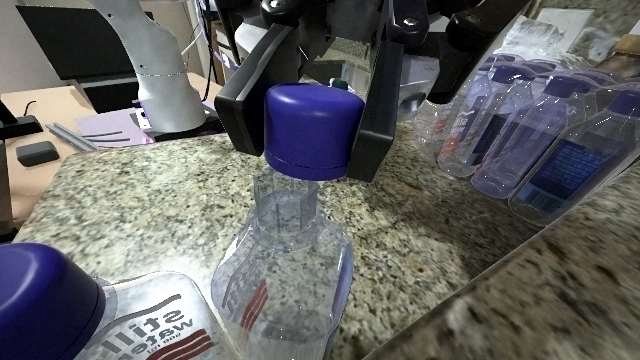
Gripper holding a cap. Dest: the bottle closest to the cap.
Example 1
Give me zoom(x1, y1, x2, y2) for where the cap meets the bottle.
zoom(220, 60, 410, 250)
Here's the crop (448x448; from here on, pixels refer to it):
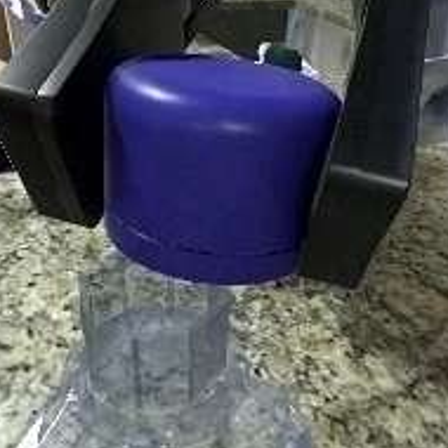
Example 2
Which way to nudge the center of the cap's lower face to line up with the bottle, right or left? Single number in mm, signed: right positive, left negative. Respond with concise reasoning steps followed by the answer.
Bottom at (212, 229), bottle at (153, 286)
Gap along the axis ≈ 11.6 mm
Pushed straight on, it lands at (209, 293)
Its miss has a component of 55.8 px right
Scale that way ≈ 6.54 px/mm
Offset = 55.8 / 6.54 = 8.5 mm
=> -8.5
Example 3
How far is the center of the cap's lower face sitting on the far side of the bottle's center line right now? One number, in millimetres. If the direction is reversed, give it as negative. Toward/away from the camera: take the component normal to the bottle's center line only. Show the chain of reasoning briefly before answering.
Bottom at (212, 229), bottle at (153, 286)
Gap along the axis ≈ 11.6 mm
Pushed straight on, it lands at (209, 293)
Its miss has a component of 6.8 px to the near side
Scale that way ≈ 4.11 px/mm
Offset = 6.8 / 4.11 = 1.7 mm
=> -1.7
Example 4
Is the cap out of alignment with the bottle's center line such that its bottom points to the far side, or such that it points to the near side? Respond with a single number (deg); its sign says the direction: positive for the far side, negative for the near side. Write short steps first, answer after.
If it were straight, the cap would be seen about 58° from end-on
It's seen about 64° from end-on
Its top leans 64 - 58 = 6° to the far side, so its bottom points to the near side
=> -6
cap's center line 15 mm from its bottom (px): (225, 121)
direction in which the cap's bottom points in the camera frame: [-0.13, 0.84, 0.53]
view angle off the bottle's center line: 51 degrees
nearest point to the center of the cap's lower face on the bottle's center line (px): (151, 221)
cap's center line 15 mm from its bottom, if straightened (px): (217, 124)
